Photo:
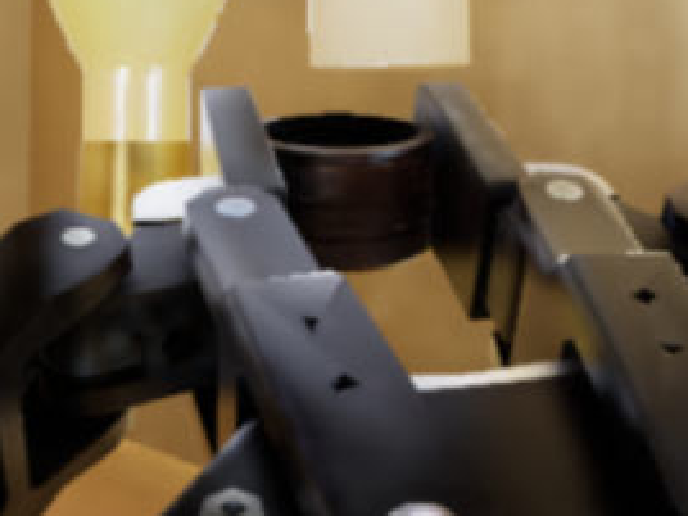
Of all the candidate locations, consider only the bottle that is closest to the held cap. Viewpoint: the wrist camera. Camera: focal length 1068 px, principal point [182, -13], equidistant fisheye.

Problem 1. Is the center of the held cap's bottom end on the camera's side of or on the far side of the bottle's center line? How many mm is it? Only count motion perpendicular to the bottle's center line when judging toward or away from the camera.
Can't tell exactly from this view: somewhere between 12.0 mm to the camera's side and 13.0 mm to the far side. A closer look or another angle would help.

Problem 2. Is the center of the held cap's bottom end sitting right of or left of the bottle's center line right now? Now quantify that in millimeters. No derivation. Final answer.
7.9 mm left

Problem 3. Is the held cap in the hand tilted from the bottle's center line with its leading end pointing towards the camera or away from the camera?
Towards

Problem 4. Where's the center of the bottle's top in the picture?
[390, 65]

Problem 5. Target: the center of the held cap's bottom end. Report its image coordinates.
[339, 129]

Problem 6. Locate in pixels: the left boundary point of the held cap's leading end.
[243, 128]

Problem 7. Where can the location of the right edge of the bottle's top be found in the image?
[470, 63]

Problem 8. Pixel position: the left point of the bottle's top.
[309, 66]

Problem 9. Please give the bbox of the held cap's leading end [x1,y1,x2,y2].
[242, 111, 436, 152]

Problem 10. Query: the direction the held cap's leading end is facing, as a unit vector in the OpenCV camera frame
[-0.01, -1.00, -0.08]

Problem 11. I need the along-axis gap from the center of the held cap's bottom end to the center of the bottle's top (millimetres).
9.9

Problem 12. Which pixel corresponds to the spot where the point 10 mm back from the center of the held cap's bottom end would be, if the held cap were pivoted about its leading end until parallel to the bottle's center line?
[339, 195]
